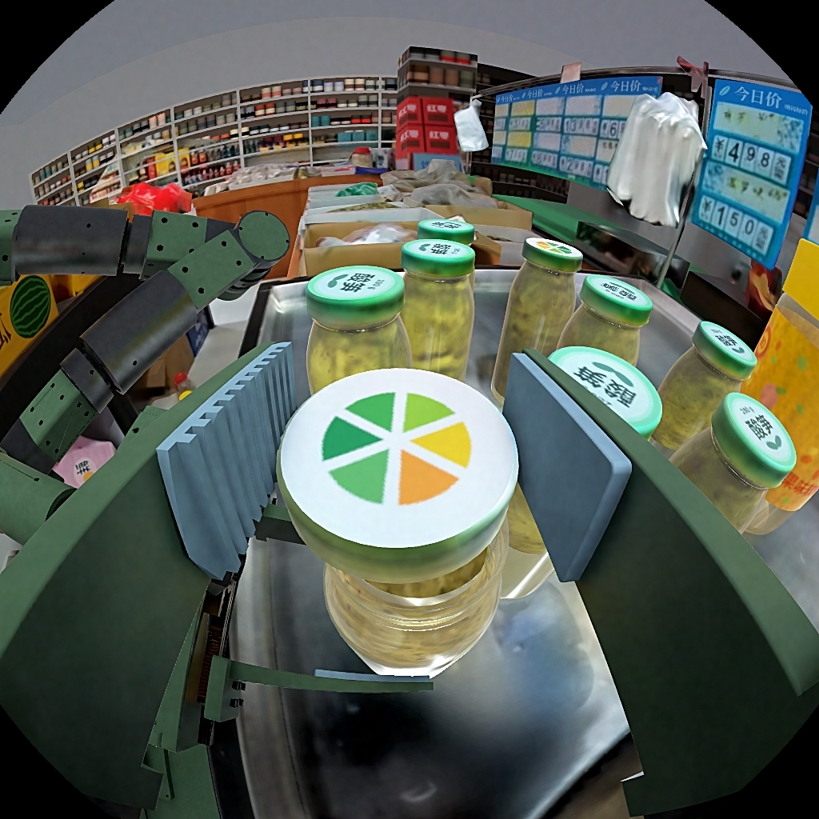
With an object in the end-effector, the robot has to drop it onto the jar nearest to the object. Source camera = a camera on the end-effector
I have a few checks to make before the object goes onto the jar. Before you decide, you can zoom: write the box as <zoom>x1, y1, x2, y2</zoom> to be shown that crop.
<zoom>220, 300, 620, 700</zoom>
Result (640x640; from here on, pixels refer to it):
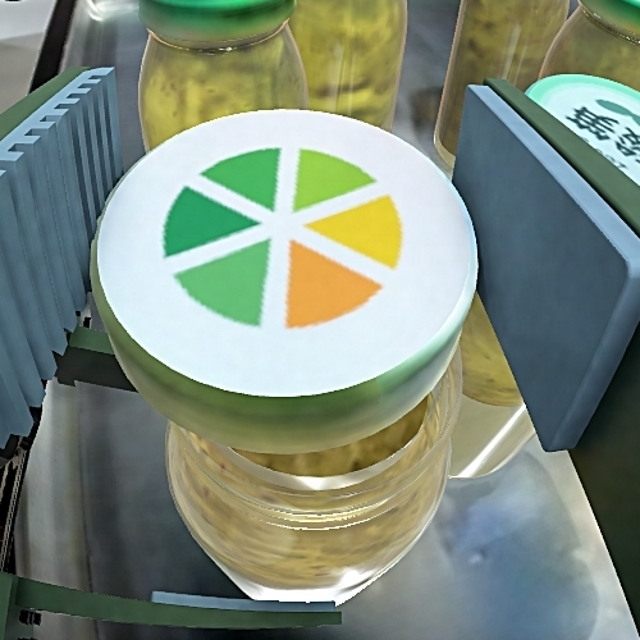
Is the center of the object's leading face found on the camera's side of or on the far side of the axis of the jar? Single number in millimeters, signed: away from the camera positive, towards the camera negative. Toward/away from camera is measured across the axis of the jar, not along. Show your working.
Lower end at [284, 282], jar at [316, 350]
Gap along the axis ≈ 6.8 mm
Pushed straight on, it lands at [284, 308]
Its miss has a component of 41.2 px away from the camera
Scale that way ≈ 5.61 px/mm
Offset = 41.2 / 5.61 = 7.3 mm
Answer: 7.3
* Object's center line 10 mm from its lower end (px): [283, 237]
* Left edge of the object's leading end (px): [111, 273]
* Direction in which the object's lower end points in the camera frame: [-0.01, 0.73, 0.68]
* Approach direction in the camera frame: [-0.02, 0.74, 0.68]
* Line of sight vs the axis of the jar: 29 deg
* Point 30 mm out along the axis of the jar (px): [328, 208]
